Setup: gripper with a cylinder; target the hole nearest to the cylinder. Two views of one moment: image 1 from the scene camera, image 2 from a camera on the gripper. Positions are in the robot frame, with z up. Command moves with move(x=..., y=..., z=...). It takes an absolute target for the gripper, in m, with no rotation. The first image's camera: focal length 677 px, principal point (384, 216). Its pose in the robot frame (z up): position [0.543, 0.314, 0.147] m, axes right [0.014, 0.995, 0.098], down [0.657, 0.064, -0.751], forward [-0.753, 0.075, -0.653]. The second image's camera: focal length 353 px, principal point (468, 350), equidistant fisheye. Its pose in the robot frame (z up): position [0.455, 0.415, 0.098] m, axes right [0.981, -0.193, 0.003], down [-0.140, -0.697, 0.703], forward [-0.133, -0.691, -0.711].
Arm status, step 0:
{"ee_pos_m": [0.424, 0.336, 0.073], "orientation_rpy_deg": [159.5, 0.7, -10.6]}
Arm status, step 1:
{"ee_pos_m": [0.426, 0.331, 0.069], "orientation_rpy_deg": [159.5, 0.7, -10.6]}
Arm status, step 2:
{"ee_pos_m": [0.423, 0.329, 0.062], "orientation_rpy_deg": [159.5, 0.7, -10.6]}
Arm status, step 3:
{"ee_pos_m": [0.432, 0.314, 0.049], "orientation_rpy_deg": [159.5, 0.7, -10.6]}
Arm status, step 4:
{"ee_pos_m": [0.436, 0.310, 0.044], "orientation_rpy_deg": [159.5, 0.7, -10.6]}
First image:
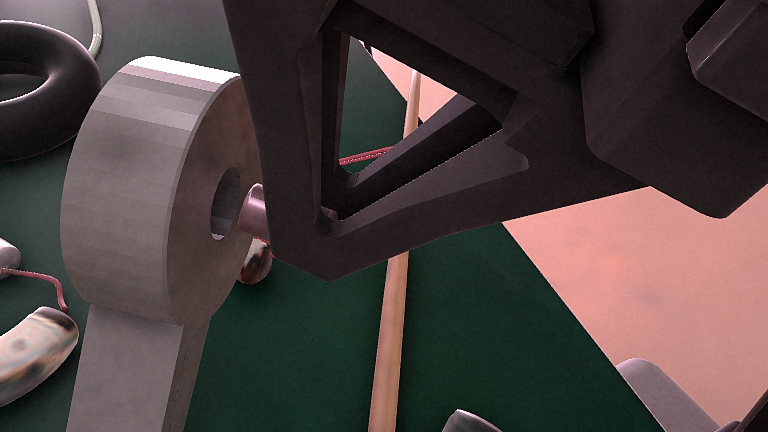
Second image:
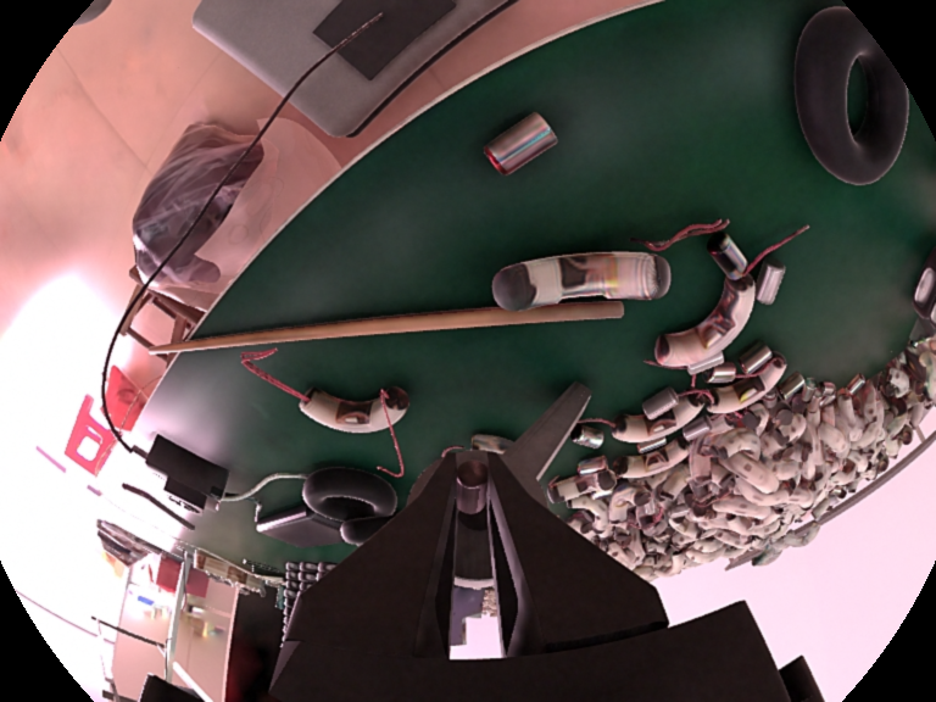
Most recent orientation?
[159.5, 0.7, -10.6]
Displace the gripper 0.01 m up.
move(x=0.436, y=0.310, z=0.054)
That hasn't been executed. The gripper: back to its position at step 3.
move(x=0.432, y=0.314, z=0.049)
